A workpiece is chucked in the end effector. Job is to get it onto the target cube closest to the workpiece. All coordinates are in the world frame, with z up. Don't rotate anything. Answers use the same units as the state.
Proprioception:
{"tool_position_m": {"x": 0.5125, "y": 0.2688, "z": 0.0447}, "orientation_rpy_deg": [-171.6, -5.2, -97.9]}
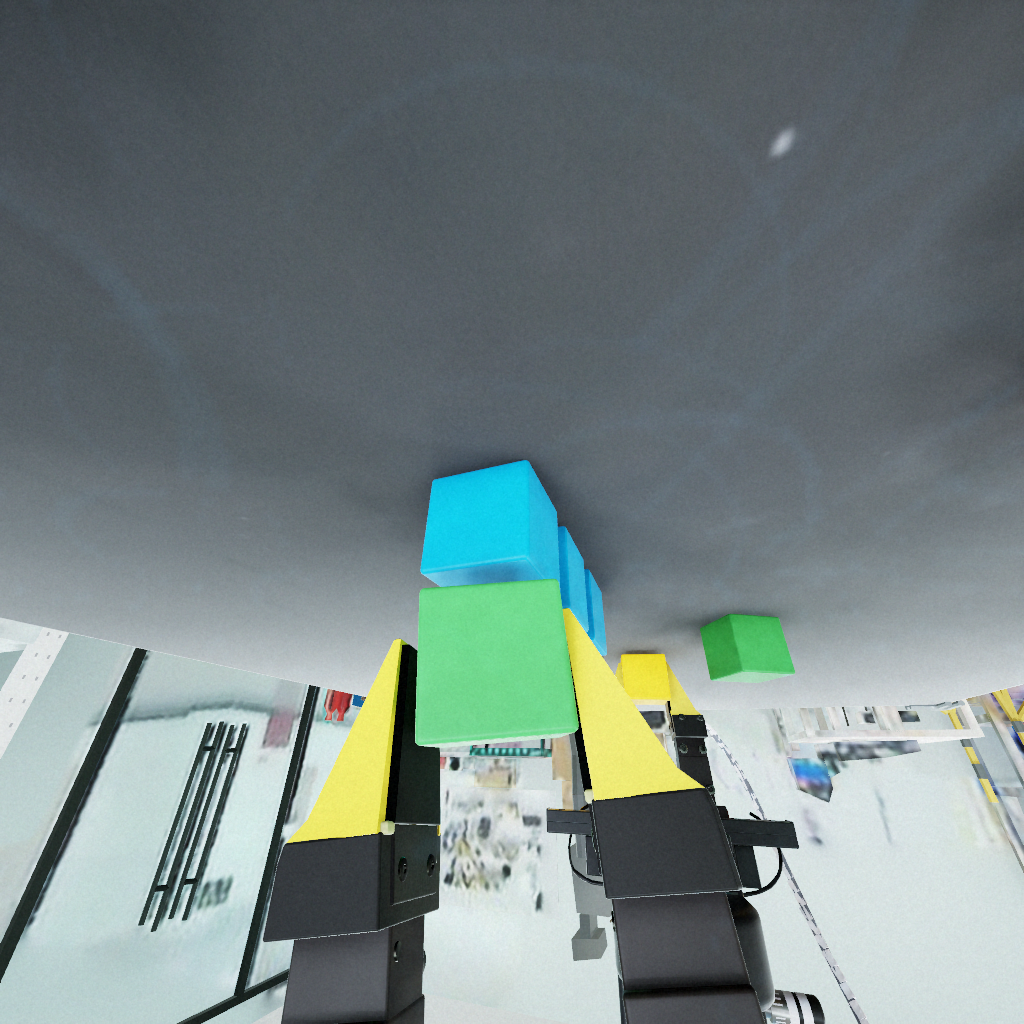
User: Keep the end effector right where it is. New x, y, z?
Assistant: {"x": 0.5125, "y": 0.2688, "z": 0.0447}
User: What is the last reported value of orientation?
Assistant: [-171.6, -5.2, -97.9]
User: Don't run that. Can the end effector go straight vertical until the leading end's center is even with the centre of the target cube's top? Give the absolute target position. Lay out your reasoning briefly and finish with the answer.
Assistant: Now at {"x": 0.5125, "y": 0.2688, "z": 0.0447}
Move by {"x": 0.0000, "y": 0.0000, "z": -0.0081}
x: 0.5125 + 0.0000 = 0.5125
y: 0.2688 + 0.0000 = 0.2688
z: 0.0447 - 0.0081 = 0.0366
Final answer: {"x": 0.5125, "y": 0.2688, "z": 0.0366}
